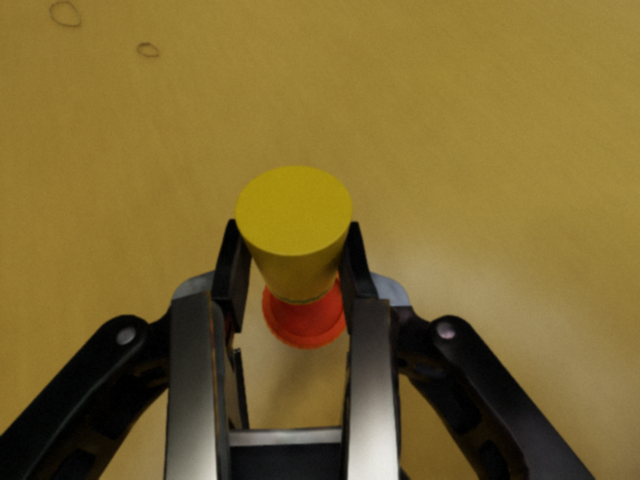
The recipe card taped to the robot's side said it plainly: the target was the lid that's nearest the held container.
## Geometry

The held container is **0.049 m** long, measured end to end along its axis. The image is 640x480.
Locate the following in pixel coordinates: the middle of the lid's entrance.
(307, 298)

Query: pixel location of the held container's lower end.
(300, 272)

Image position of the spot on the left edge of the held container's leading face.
(264, 274)

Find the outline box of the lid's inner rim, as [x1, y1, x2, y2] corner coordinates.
[270, 264, 344, 336]

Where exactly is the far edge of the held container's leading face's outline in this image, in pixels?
(298, 242)

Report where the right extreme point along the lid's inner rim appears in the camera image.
(344, 295)

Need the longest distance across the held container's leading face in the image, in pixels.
72 px

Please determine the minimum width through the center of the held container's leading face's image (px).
63 px

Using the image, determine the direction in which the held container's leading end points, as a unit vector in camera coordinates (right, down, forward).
[0.00, 0.57, 0.82]

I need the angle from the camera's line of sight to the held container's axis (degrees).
29°

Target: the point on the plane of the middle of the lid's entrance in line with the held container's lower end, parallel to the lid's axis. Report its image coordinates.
(301, 286)

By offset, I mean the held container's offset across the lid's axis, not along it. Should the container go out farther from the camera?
No

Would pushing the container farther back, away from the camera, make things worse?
Yes

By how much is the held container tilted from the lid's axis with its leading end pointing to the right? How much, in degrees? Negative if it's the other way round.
0

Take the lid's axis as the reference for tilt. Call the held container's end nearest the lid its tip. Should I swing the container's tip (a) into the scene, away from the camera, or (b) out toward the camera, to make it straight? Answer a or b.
a

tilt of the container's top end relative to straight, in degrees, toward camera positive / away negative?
-7°

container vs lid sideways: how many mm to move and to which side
2.6 mm, right

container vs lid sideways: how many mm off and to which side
2.6 mm, left
